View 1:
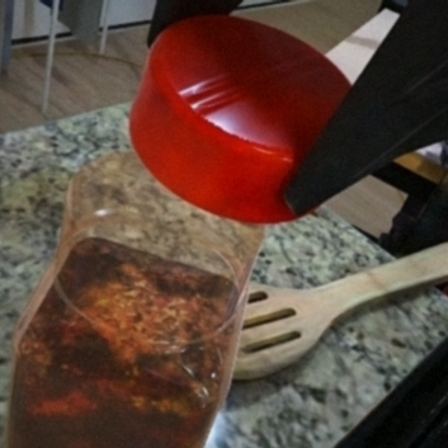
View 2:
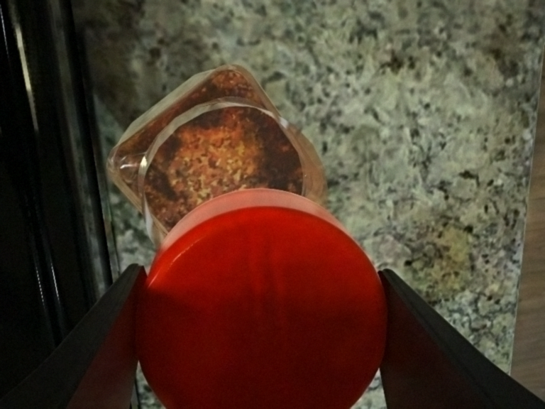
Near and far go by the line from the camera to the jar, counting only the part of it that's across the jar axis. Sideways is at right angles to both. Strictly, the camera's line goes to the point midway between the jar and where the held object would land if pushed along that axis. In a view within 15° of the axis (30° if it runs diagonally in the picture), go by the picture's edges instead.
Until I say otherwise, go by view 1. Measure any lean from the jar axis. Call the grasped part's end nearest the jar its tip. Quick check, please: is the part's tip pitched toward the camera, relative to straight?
No
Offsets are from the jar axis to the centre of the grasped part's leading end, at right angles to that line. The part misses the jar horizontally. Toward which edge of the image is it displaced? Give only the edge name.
right
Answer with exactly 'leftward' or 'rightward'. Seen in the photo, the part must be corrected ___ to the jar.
leftward
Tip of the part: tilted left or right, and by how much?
Left by 4°
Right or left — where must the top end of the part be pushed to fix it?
It must be pushed to the left.
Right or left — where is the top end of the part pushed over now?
It is pushed over to the right.
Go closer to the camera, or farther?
Closer.
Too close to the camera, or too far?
Too far.
